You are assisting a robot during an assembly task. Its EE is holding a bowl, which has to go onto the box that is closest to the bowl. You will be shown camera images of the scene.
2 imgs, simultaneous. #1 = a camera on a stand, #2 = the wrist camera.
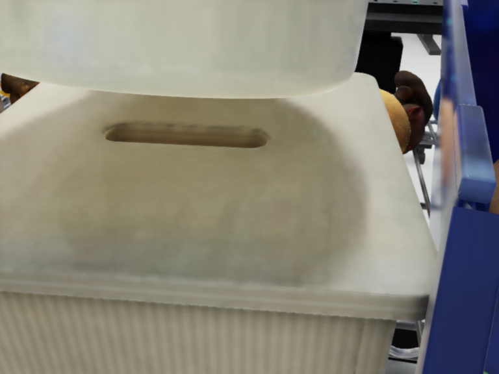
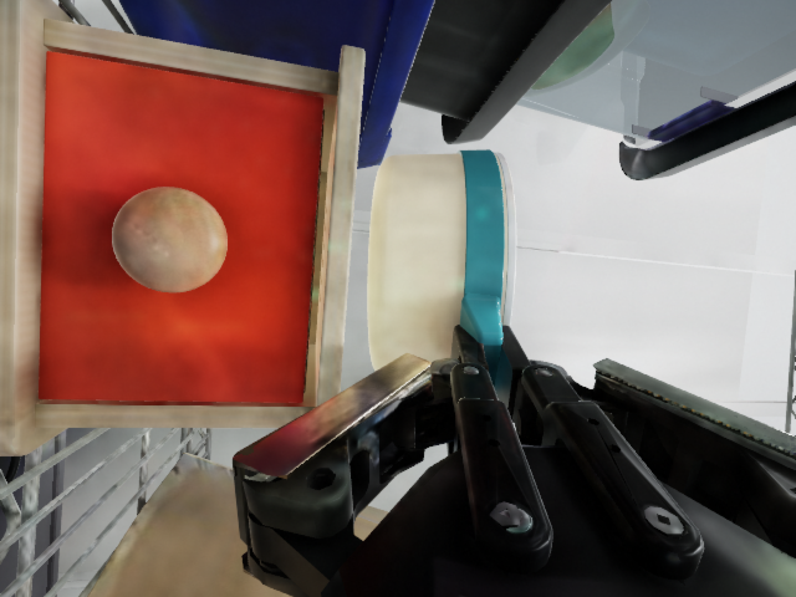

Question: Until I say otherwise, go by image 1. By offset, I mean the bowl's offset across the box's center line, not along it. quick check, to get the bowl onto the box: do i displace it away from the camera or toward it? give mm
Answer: toward the camera, 1.4 mm
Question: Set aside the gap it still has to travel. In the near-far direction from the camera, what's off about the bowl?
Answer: It's too far from the camera.
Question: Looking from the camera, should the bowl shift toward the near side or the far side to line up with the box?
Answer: Near side
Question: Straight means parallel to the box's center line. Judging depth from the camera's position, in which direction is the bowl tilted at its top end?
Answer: Away from the camera's position
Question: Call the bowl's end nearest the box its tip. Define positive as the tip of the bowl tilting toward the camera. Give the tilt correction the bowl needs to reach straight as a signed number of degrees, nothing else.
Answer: -13
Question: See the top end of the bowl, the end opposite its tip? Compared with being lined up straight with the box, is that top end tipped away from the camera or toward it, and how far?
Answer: Away from the camera, 13 degrees.
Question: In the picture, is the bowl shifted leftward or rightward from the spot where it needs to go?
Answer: It's shifted leftward.
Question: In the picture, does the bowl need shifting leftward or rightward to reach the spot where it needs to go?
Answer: It needs shifting rightward.
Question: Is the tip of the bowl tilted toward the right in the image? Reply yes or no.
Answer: no
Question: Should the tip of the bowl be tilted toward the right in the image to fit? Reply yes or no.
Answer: yes
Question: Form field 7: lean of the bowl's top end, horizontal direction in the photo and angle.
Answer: Right, 6°
